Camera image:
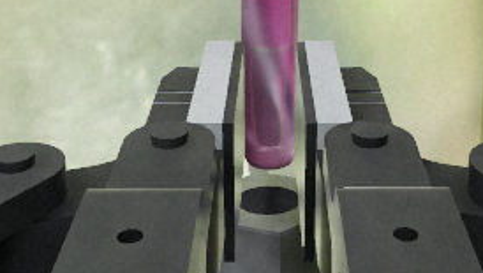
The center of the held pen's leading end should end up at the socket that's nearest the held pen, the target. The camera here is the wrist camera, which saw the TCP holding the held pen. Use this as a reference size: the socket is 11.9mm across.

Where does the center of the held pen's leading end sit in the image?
[269, 160]
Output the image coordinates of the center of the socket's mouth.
[268, 199]
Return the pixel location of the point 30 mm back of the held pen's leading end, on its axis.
[270, 9]
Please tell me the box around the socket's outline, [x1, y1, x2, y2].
[236, 186, 300, 214]
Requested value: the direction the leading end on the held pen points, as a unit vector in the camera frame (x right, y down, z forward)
[-0.02, 0.95, 0.32]
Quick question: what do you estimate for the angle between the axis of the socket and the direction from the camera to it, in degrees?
64°
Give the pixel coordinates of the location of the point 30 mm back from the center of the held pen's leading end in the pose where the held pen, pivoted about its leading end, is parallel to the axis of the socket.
[269, 3]
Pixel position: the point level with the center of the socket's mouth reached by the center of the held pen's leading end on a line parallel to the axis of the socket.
[269, 195]
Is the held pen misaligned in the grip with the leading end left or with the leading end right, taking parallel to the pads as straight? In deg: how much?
0°
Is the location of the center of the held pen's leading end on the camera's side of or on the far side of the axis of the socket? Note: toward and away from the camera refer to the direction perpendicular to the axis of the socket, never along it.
Far side
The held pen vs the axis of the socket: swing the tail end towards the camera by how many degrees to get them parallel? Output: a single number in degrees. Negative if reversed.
-7
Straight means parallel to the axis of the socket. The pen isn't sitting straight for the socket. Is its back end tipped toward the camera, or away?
Toward
